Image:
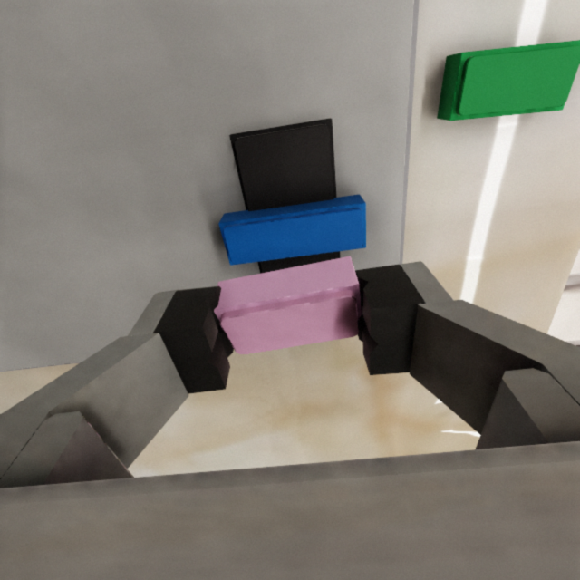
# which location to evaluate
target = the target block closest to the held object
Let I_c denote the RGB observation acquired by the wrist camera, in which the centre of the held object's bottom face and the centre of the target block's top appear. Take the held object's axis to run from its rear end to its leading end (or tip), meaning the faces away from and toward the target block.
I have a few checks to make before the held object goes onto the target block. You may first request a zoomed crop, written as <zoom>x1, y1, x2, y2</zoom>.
<zoom>120, 120, 430, 430</zoom>
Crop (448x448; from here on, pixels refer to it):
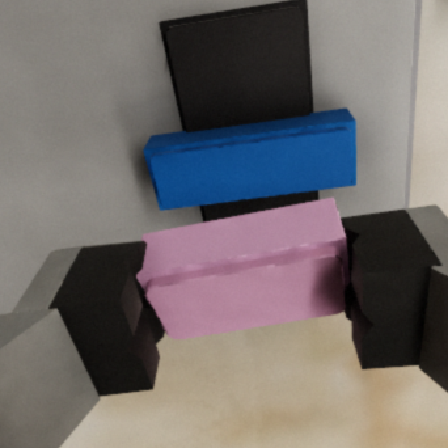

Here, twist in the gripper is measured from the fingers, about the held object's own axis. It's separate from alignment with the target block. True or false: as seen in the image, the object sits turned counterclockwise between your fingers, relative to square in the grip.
True

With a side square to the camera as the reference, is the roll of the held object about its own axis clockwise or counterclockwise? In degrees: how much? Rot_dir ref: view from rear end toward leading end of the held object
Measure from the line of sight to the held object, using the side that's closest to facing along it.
counterclockwise, 10 deg

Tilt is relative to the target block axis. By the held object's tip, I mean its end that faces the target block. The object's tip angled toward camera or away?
toward

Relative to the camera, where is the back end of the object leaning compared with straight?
Away from the camera

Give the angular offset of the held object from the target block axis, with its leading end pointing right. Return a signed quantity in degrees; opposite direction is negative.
-1

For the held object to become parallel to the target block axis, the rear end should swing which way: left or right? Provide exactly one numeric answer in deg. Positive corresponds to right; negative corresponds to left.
-1

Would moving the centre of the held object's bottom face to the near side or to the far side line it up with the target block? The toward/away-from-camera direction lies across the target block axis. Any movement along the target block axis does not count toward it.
near side

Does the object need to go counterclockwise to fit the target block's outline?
No

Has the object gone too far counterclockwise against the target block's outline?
Yes

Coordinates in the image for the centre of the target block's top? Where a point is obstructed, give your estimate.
(252, 171)

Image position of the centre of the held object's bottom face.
(245, 251)

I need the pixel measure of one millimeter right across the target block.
4.4

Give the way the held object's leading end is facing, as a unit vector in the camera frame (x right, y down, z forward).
[-0.04, -0.67, 0.74]

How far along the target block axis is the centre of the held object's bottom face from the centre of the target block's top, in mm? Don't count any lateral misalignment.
30.2 mm

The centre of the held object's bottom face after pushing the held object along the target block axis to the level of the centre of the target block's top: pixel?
(245, 179)
